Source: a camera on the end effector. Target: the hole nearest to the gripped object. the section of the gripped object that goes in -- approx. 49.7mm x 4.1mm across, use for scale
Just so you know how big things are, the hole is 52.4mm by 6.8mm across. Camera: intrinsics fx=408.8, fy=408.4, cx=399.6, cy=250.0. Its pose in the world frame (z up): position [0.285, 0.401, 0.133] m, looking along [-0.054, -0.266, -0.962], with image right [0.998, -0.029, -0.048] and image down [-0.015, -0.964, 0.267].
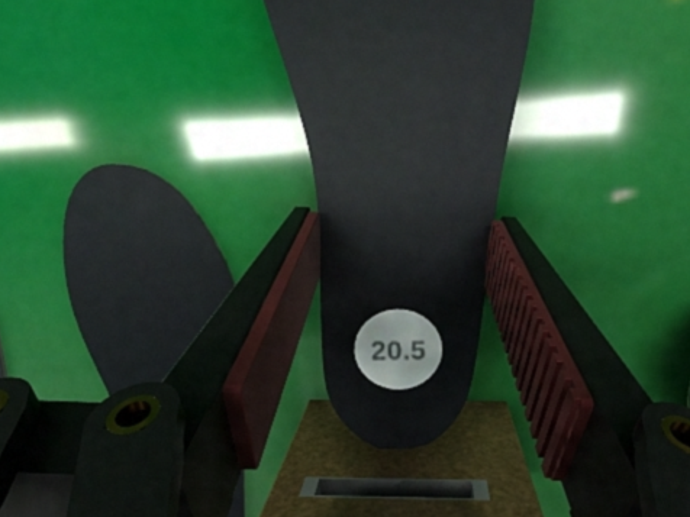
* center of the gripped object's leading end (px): (400, 444)
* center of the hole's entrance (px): (394, 488)
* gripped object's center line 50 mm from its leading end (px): (394, 320)
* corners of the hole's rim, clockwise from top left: (319, 478), (471, 481), (474, 498), (314, 495)
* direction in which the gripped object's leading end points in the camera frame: [0.04, 0.96, 0.27]
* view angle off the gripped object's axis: 49°
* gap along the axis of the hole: 4 mm
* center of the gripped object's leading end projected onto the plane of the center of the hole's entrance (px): (401, 452)
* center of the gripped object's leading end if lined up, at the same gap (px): (393, 479)
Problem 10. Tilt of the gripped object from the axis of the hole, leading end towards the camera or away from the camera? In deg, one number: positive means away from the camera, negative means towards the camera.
0
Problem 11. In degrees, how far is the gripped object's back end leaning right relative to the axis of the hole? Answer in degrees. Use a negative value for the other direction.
-1
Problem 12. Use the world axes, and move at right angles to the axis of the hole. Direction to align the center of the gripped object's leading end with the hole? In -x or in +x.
-x
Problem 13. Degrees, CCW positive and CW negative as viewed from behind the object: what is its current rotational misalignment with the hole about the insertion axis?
3°
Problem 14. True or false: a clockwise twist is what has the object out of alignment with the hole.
False
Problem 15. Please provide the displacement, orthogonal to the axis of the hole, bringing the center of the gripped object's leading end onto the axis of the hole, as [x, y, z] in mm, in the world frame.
[-1.7, 0.0, 15.9]
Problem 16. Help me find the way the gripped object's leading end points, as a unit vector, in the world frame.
[0.01, -1.00, 0.00]
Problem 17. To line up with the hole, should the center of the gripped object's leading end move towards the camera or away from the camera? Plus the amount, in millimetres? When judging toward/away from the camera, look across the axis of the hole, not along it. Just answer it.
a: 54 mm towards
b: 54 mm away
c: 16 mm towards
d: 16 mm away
c
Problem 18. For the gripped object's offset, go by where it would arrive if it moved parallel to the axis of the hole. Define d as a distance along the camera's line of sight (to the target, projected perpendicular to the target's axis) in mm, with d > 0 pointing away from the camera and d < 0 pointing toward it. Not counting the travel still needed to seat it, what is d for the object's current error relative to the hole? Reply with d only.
16
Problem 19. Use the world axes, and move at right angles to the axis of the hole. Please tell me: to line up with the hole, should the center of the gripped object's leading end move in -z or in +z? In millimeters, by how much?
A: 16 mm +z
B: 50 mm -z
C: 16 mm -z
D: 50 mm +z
A
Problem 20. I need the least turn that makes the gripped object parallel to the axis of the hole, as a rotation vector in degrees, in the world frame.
[0, 0, -1]
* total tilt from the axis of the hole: 1°
